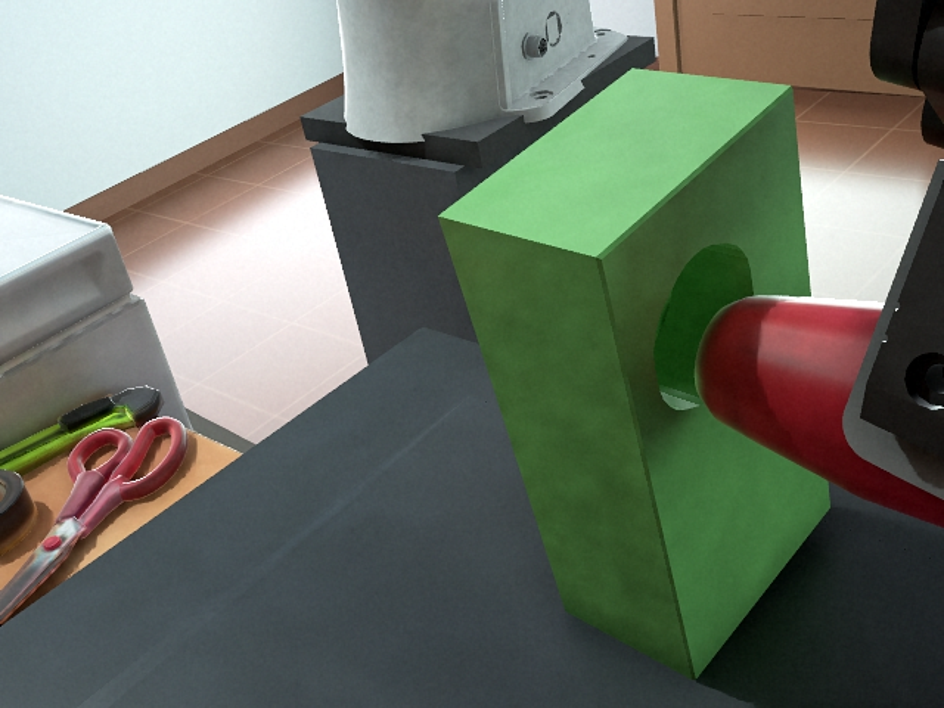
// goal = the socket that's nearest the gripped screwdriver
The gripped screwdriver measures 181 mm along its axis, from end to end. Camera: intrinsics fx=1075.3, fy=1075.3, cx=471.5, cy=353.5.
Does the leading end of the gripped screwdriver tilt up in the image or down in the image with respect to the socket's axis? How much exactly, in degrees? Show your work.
Leading end at x=717, y=352
20 mm back along its center line: x=832, y=384
If it were straight, that would be at x=831, y=387
The difference has a component of 2.4 px up in the image
At about 6.74 px/mm, that's 2.4 / 6.74 = 0.4 mm
Its rear end leans asin(0.4 / 20) = 1° that way, so its leading end points down in the image
Answer: Down, 1°

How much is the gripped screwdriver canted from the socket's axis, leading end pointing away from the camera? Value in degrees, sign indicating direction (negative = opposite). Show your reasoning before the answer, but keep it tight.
Leading end at x=717, y=352
20 mm back along its center line: x=832, y=384
If it were straight, that would be at x=831, y=387
The difference has a component of 0.3 px closer to the camera
At about 2.8 px/mm, that's 0.3 / 2.8 = 0.1 mm
Its rear end leans asin(0.1 / 20) = 0° that way
Answer: 0

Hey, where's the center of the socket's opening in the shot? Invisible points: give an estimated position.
x=706, y=327

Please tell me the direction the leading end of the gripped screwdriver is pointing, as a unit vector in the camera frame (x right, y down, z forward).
[-0.71, -0.24, 0.67]

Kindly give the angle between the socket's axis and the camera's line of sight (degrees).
60°

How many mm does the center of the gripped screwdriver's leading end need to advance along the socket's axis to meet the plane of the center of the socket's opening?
3.0 mm

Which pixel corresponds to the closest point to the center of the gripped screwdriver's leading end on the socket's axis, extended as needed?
x=722, y=332

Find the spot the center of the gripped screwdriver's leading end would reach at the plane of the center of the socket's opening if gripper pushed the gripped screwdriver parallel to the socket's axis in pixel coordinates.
x=701, y=347
